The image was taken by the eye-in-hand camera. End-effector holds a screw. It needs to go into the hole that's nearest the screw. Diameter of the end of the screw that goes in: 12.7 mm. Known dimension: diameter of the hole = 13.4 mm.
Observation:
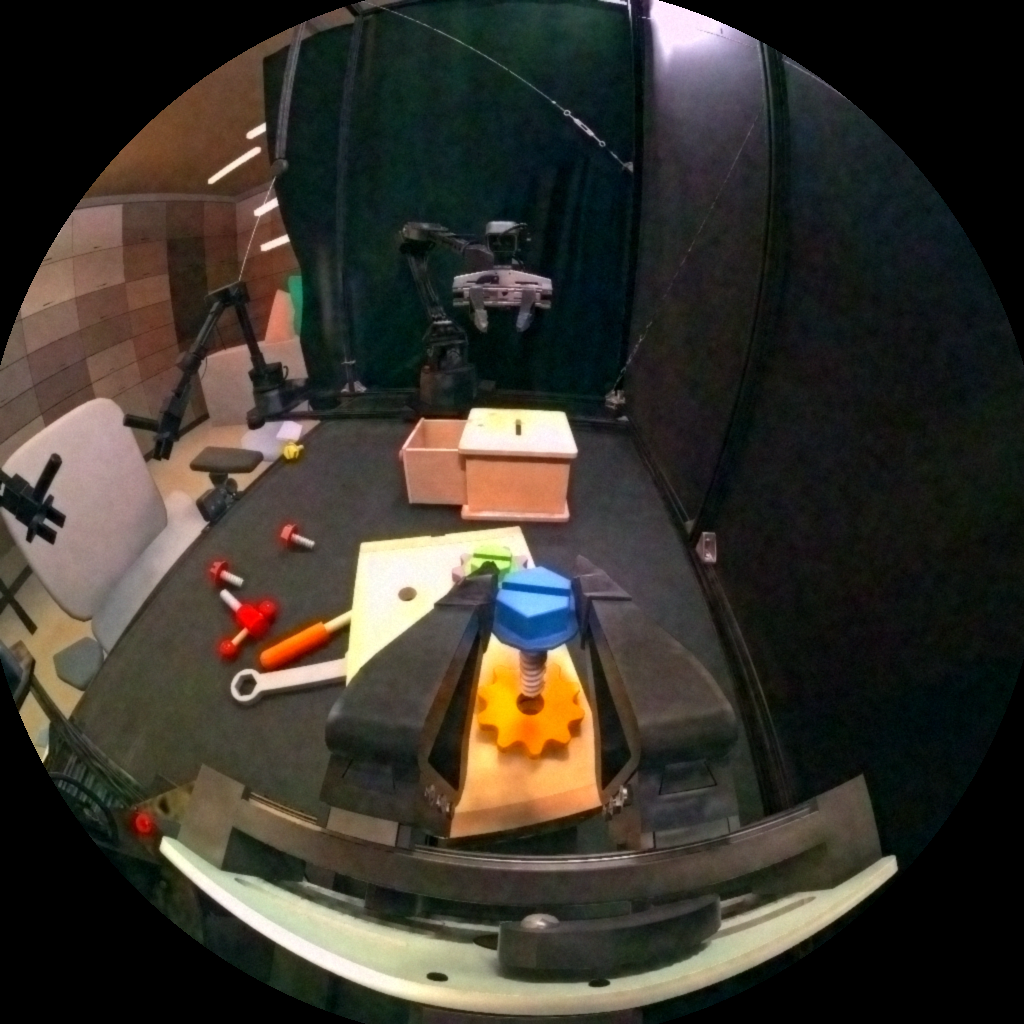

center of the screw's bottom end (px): (532, 687)
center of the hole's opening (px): (530, 702)
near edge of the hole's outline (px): (528, 715)
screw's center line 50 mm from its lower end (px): (534, 607)
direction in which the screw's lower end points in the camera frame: [0.02, 0.88, 0.47]
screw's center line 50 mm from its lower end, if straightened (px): (543, 621)
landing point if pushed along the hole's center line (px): (529, 702)
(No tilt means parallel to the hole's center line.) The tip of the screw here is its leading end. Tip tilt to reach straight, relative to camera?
6.9° away from the camera.
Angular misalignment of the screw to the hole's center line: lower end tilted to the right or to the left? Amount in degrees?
right, 4.6°
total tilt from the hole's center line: 8.3°
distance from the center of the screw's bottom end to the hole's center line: 0 mm
